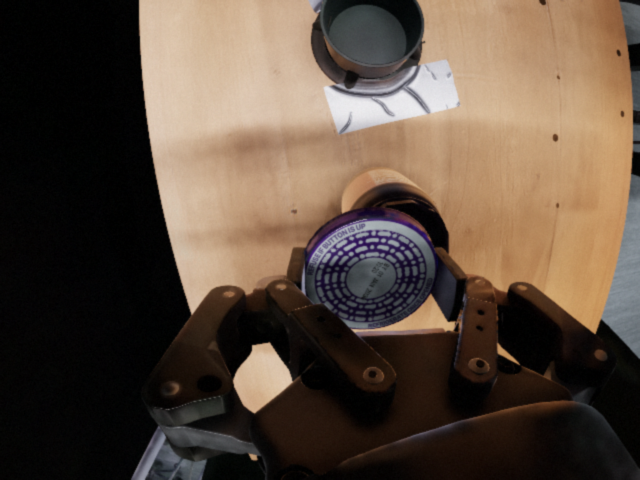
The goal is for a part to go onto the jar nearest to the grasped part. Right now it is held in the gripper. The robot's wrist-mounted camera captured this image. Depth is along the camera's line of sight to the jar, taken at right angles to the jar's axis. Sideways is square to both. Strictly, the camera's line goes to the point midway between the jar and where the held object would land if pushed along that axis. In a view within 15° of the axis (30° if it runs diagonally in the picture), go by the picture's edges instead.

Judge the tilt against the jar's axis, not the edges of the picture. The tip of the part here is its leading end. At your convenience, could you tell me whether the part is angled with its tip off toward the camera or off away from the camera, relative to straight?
Toward
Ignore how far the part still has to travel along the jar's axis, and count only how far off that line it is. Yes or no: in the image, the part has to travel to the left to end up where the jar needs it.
No
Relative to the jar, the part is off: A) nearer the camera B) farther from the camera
A
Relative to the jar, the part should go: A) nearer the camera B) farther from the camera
B
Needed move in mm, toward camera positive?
-13.0 mm
